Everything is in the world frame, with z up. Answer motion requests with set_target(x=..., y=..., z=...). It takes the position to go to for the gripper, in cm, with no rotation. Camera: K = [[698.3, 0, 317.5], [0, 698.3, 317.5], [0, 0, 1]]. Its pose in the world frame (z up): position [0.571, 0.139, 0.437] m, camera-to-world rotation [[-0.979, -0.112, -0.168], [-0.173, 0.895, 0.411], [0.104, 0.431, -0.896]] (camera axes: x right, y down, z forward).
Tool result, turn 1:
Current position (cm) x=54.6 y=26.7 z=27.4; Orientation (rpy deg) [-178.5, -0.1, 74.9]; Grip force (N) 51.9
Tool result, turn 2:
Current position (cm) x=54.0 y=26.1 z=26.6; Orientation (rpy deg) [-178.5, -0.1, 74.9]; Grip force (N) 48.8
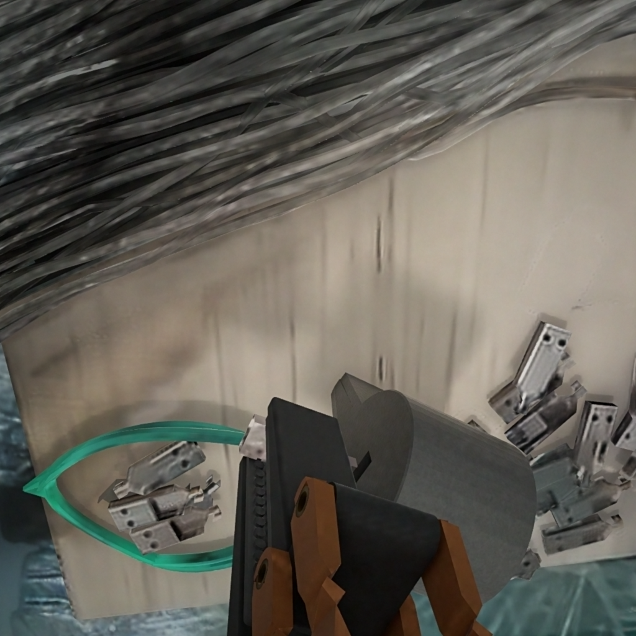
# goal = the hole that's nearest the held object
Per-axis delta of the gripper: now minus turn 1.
x=-0.6 y=-0.6 z=-0.8
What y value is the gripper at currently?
26.1
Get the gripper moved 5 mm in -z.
set_target(x=54.0, y=26.1, z=26.1)
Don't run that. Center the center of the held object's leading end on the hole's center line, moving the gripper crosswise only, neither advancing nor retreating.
set_target(x=54.0, y=26.1, z=26.6)
